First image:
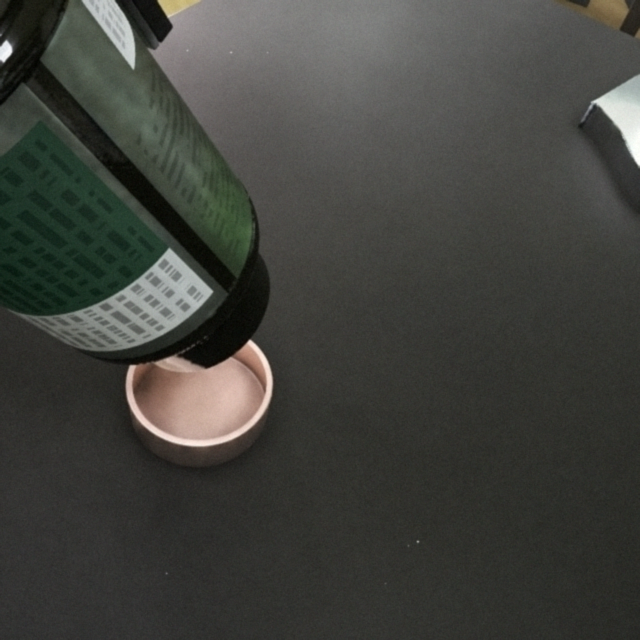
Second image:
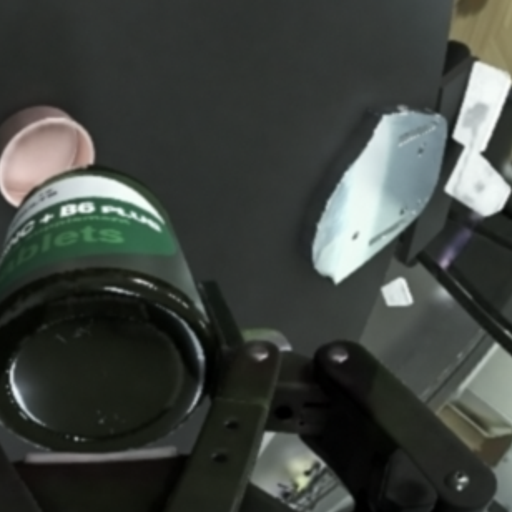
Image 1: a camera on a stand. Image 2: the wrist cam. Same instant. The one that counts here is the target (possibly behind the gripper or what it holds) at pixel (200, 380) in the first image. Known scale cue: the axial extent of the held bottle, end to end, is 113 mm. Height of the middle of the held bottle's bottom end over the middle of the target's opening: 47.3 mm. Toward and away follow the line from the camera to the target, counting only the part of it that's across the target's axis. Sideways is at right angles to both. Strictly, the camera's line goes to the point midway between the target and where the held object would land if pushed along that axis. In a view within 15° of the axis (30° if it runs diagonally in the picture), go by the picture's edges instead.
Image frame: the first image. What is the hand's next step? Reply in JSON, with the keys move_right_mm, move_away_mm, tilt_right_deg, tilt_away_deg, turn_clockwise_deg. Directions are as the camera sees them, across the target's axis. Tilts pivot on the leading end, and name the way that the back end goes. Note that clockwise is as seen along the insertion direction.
{"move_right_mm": 0.5, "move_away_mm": 0.2, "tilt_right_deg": 27, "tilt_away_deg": 11, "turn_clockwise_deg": 0}
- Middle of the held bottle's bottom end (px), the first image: (199, 300)
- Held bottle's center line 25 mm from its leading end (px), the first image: (158, 262)
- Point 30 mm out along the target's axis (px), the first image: (200, 332)
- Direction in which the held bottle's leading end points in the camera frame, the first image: [0.30, 0.40, 0.87]
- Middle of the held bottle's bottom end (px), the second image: (89, 215)
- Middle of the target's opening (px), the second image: (47, 166)
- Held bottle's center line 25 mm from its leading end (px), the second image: (90, 239)
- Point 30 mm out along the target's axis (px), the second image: (73, 196)
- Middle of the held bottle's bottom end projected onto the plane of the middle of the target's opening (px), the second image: (46, 166)
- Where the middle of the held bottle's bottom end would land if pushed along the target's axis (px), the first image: (199, 381)
